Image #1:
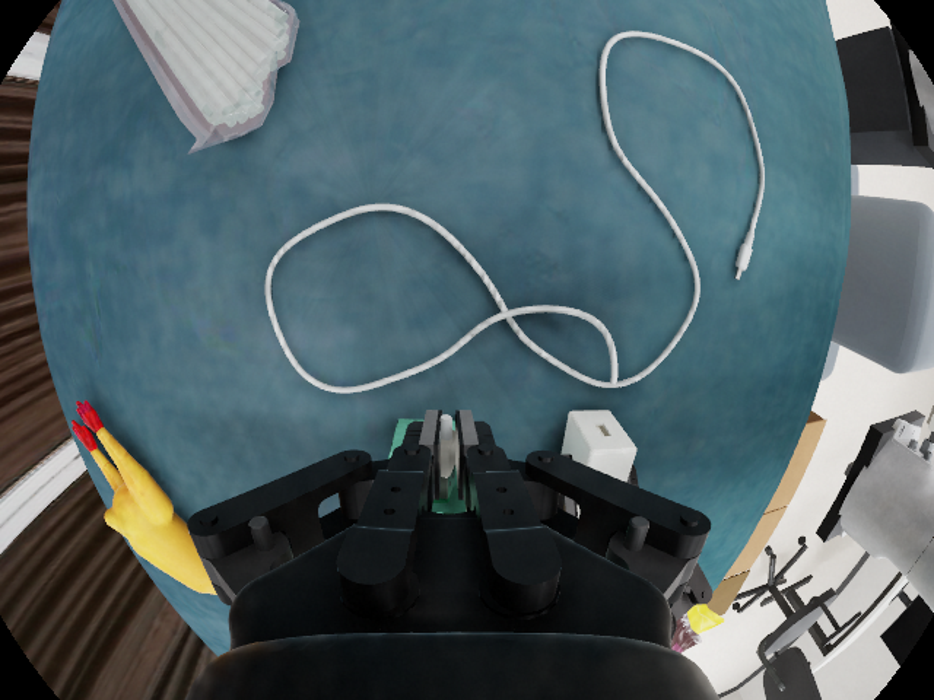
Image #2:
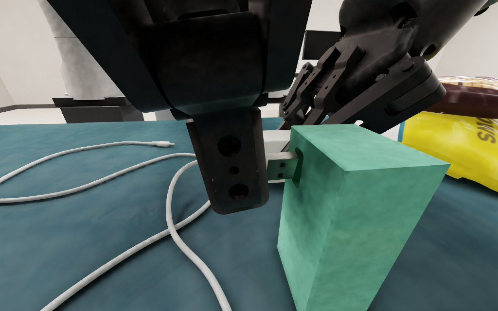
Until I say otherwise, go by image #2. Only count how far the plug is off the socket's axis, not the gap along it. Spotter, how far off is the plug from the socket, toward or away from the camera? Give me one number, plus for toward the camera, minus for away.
-2.6 mm
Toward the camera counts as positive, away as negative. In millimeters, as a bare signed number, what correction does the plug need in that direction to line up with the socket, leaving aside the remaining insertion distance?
2.6
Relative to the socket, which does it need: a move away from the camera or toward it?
toward
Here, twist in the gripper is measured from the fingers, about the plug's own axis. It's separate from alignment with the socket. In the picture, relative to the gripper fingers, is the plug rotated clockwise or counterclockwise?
It's rotated clockwise.
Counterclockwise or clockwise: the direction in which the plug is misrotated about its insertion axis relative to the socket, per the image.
clockwise
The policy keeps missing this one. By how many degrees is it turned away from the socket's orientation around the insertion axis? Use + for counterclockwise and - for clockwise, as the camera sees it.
-15°
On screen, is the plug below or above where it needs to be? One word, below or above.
above
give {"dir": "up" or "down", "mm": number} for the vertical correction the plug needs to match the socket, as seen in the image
{"dir": "down", "mm": 1.1}
